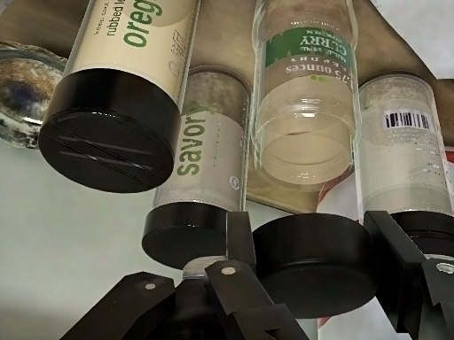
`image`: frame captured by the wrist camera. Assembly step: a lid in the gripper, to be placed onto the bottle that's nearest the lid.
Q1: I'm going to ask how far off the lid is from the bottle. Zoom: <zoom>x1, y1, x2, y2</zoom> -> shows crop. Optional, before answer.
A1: <zoom>160, 60, 440, 340</zoom>
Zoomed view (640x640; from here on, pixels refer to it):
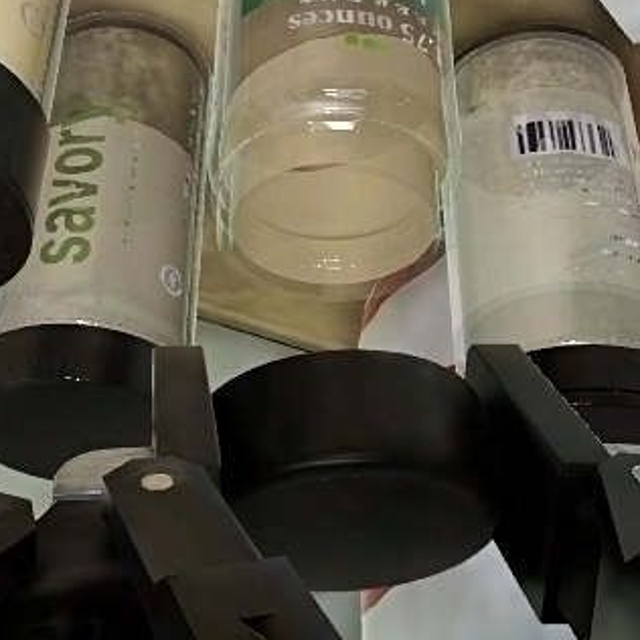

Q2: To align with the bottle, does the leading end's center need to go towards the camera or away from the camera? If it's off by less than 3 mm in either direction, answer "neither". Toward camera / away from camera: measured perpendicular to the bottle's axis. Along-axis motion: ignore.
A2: neither

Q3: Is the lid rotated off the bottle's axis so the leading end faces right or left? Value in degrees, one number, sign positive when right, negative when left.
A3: -5

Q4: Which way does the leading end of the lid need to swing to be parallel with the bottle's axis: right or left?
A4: right

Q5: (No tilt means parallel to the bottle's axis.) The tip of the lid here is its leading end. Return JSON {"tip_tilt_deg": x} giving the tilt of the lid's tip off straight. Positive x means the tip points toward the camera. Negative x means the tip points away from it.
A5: {"tip_tilt_deg": -2}
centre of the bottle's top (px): [333, 238]
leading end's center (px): [335, 426]
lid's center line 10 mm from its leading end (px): [342, 490]
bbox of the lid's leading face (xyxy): [192, 347, 481, 491]
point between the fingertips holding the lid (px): [328, 403]
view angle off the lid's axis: 61°
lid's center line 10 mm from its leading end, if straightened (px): [335, 491]
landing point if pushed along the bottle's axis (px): [333, 237]
